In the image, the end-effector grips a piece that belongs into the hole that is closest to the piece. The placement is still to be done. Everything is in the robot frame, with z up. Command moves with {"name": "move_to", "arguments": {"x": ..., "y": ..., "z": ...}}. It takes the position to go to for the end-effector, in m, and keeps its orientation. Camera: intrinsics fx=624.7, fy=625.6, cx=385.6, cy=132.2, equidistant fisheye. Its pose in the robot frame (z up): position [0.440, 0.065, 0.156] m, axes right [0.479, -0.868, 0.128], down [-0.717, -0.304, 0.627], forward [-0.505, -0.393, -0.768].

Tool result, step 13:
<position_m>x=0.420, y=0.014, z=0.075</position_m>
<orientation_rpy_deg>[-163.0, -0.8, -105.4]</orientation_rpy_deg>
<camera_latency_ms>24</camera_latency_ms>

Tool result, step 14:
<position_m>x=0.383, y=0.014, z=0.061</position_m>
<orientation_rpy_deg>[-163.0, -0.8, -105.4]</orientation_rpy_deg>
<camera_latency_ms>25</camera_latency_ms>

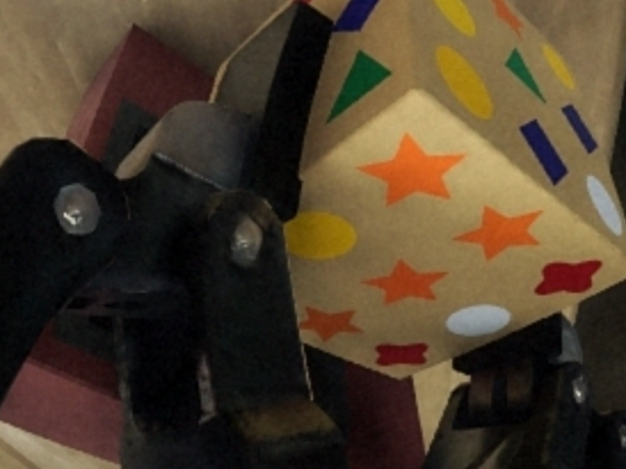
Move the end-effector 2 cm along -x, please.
{"name": "move_to", "arguments": {"x": 0.363, "y": 0.014, "z": 0.061}}
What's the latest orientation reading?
[-163.0, -0.8, -105.4]
